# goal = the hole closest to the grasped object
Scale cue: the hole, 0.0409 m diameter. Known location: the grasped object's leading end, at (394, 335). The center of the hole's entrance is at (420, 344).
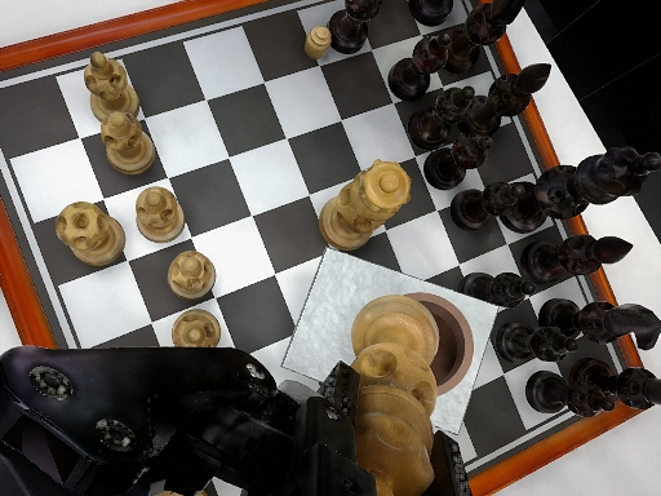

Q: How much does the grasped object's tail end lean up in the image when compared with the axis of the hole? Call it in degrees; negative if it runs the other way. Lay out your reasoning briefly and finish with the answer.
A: Leading end at (394, 335)
50 mm back along its center line: (388, 389)
If it were straight, that would be at (394, 324)
The difference has a component of 64.3 px down in the image
At about 3.09 px/mm, that's 64.3 / 3.09 = 20.8 mm
Its tail end leans asin(20.8 / 50) = 25° that way, so its leading end points up in the image
Answer: -25
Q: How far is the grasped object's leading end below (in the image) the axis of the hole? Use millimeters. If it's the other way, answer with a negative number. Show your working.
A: Leading end at (394, 335), hole at (420, 344)
Gap along the axis ≈ 32.8 mm
Pushed straight in, it lands at (394, 339)
Its miss has a component of 4.8 px up in the image
Scale that way ≈ 2.17 px/mm
Offset = 4.8 / 2.17 = 2.2 mm
Answer: -2.2
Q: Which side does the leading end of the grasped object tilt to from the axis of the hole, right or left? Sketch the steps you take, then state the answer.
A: Leading end at (394, 335)
50 mm back along its center line: (388, 389)
If it were straight, that would be at (394, 324)
The difference has a component of 7.7 px left
At about 3.05 px/mm, that's 7.7 / 3.05 = 2.5 mm
Its tail end leans asin(2.5 / 50) = 3° that way, so its leading end points right
Answer: right
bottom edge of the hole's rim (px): (421, 389)
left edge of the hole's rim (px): (376, 344)
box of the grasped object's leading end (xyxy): [352, 293, 438, 375]
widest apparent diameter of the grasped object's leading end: 87 px
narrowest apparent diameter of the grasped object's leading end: 80 px
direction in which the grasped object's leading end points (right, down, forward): [0.15, -0.21, 0.97]
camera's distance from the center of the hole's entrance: 27.6 cm
